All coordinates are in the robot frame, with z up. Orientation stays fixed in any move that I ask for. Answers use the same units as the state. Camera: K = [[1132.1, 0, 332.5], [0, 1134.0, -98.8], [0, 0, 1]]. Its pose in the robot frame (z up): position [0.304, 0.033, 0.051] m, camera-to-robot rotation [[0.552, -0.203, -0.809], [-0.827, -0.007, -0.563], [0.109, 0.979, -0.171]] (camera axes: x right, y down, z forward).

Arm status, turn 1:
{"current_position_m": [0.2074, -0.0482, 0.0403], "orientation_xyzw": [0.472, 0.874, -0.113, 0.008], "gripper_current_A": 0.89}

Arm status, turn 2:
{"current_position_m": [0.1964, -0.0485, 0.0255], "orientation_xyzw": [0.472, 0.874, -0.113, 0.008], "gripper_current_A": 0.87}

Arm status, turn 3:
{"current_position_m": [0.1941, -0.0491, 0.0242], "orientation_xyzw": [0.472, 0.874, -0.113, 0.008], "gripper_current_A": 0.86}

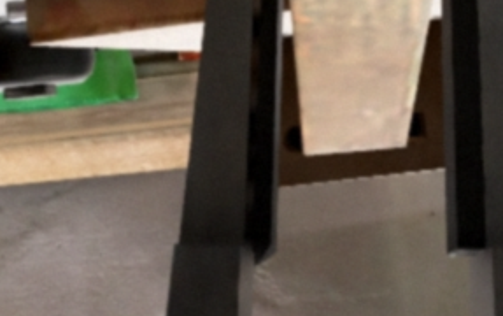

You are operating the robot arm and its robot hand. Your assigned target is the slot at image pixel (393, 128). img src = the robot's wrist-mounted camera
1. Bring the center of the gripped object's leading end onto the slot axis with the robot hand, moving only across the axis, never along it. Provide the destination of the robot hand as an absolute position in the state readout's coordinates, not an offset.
[0.2034, -0.0627, 0.0301]

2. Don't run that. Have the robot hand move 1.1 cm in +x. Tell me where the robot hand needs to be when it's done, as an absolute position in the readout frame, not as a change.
[0.2051, -0.0491, 0.0242]
